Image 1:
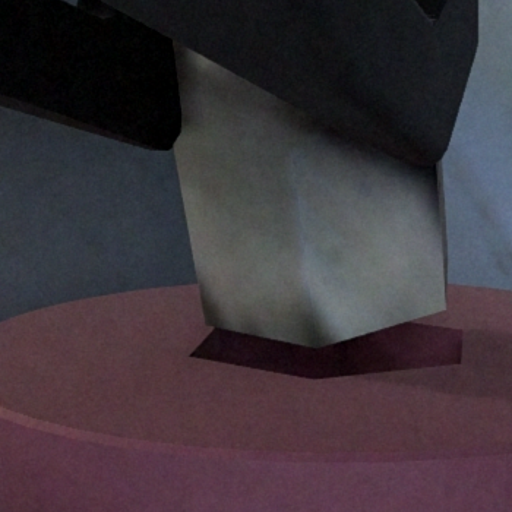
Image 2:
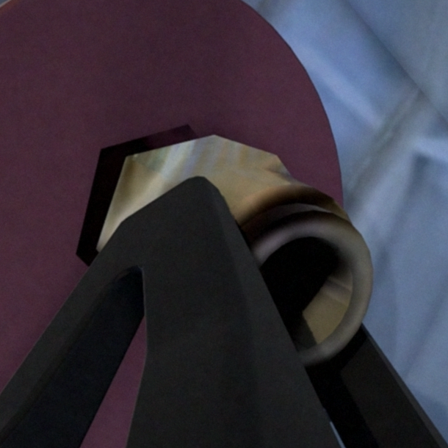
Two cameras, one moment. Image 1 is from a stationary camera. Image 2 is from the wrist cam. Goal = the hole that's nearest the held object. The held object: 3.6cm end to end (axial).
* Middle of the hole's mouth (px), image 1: (332, 342)
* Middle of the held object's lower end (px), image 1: (330, 289)
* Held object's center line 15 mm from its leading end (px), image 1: (314, 156)
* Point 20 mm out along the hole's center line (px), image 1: (333, 159)
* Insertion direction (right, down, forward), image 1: [-0.01, 0.93, 0.36]
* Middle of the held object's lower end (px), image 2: (183, 223)
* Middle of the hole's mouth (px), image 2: (165, 221)
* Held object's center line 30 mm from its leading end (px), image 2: (278, 281)
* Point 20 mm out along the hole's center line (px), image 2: (236, 228)
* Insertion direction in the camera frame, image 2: [-0.56, -0.07, 0.82]
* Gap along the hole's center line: 0.0060 m
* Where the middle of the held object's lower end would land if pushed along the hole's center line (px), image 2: (164, 221)
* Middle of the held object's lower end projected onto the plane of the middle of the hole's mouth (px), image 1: (330, 342)
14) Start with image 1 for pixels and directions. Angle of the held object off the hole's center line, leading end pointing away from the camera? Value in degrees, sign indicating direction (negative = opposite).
12.3
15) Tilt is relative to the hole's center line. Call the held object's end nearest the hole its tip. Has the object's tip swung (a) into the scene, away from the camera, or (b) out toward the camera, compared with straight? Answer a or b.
a
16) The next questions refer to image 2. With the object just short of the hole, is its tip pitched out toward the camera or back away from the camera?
Back away from the camera
